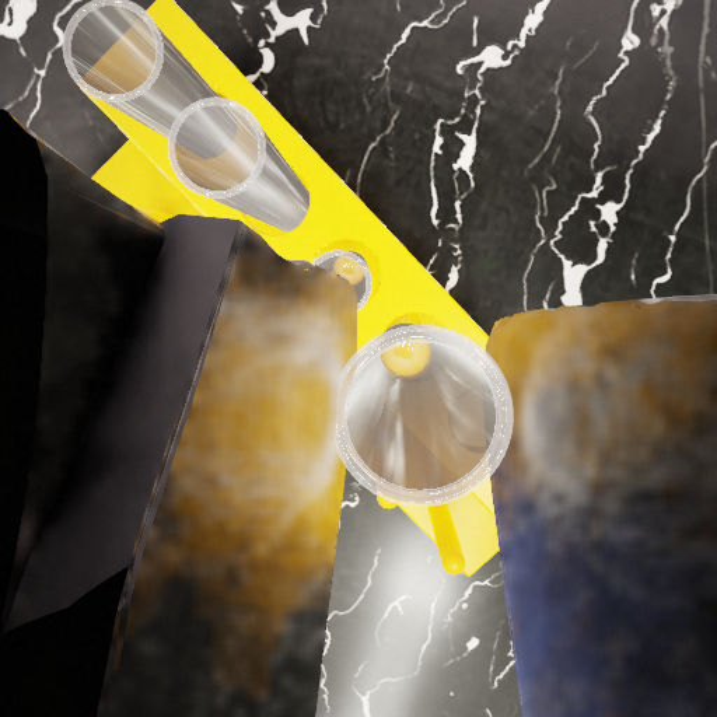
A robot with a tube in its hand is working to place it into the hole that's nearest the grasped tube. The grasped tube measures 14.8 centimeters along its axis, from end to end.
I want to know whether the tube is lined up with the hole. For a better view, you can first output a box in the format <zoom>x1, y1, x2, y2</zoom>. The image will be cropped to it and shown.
<zoom>260, 230, 450, 420</zoom>
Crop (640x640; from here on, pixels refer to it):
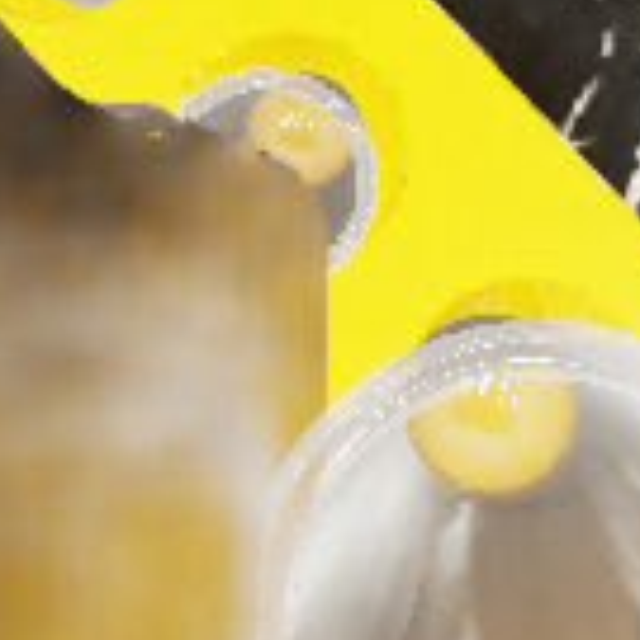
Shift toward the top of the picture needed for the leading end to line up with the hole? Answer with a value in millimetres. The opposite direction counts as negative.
-3.2
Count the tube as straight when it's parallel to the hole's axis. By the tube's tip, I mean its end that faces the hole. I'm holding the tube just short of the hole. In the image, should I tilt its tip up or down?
Up
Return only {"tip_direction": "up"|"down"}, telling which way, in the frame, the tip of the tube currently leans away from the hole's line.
{"tip_direction": "down"}
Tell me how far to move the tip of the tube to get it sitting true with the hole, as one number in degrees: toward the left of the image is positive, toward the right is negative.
2.3°
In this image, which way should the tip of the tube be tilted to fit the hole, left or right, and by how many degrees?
Left, 2.3 degrees
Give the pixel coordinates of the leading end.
x=489, y=406
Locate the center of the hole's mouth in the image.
x=524, y=395
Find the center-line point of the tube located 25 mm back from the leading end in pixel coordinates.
x=492, y=420
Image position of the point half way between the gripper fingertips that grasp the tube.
x=550, y=190
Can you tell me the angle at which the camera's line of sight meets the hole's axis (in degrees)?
7.7
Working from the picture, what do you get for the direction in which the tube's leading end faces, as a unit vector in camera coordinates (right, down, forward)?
[0.05, -0.05, 1.00]
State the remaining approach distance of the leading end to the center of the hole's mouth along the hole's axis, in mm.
Can't tell exactly when looking along the axis: about 23 to 49 mm. A look from the side would settle it.
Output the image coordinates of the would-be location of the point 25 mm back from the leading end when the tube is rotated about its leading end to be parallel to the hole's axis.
x=506, y=449
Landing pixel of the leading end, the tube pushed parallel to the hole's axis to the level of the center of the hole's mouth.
x=471, y=361
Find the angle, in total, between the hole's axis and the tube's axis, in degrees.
5.4
